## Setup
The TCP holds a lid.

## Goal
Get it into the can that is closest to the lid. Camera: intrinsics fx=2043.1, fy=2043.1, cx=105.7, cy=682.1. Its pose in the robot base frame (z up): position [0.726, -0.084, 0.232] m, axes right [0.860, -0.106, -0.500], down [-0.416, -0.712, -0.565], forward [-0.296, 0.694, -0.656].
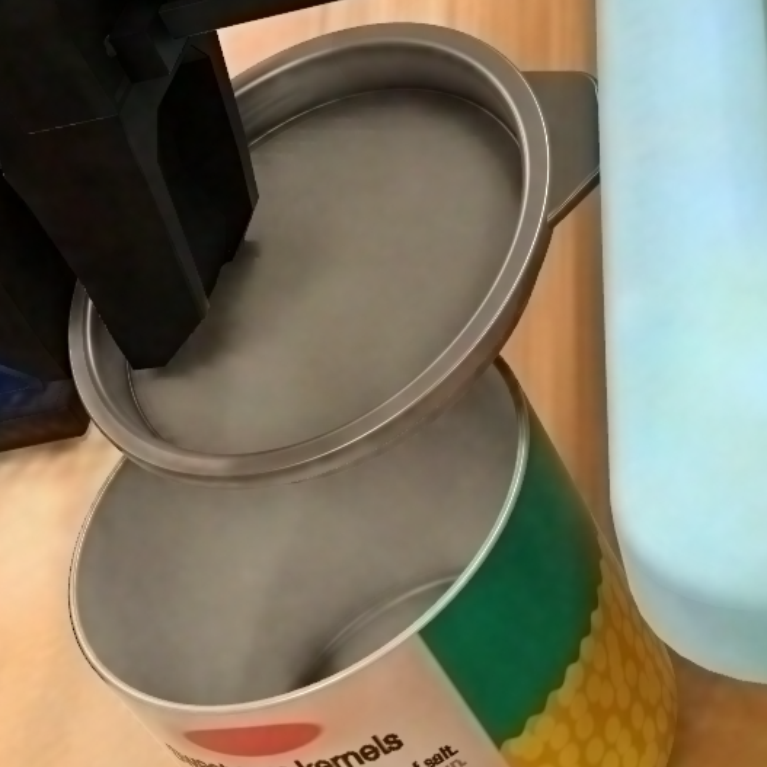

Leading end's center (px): [328, 285]
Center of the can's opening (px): [285, 502]
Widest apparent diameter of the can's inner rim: 491 px
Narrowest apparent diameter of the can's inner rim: 317 px
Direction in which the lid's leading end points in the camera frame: [0.53, 0.41, 0.74]
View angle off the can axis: 50 degrees
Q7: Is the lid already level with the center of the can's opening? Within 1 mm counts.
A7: No
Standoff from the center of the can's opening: 11.8 mm
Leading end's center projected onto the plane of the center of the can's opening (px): [369, 353]
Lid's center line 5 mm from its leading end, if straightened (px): [309, 256]
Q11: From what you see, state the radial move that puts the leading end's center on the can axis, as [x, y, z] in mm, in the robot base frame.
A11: [-15.0, -17.7, 0.0]
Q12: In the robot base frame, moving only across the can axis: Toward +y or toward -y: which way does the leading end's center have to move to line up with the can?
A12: -y
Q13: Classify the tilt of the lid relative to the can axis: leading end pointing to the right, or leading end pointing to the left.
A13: Right
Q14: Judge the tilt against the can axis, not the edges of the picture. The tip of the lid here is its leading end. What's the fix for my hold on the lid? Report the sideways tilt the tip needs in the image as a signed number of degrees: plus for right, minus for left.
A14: -6°
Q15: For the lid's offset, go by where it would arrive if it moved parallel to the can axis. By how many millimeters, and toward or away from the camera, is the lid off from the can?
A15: 14.6 mm away from the camera.
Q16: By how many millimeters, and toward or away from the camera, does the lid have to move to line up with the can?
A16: 14.6 mm toward the camera.
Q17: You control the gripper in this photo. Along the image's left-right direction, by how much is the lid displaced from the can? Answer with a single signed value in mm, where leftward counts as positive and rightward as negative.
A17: -18.1 mm
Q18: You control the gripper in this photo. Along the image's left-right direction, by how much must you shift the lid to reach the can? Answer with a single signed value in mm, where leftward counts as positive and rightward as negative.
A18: +18.1 mm
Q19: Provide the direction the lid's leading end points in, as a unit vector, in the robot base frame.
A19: [0.07, 0.16, -0.98]
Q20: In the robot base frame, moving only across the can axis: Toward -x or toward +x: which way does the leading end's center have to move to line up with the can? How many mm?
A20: -x, 15.0 mm
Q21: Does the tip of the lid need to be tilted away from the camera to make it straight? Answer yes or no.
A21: no
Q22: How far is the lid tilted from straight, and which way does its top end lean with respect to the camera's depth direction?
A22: 8 degrees, top end toward the camera
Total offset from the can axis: 23.2 mm
